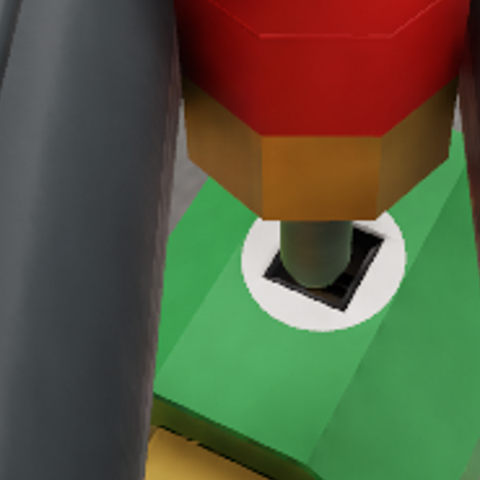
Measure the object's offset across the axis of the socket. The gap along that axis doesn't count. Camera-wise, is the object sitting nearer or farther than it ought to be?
nearer

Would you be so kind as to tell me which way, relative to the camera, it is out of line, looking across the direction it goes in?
Toward the camera

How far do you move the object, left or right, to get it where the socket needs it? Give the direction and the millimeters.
1 mm right

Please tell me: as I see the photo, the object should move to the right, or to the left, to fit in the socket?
To the right

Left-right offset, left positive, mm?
1 mm

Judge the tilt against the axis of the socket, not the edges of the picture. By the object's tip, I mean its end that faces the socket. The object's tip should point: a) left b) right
b

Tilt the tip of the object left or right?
Right

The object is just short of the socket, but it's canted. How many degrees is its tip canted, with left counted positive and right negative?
+3°

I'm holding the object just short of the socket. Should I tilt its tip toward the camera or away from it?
Away from the camera.

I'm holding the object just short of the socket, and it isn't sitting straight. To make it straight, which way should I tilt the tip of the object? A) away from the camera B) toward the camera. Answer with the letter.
A
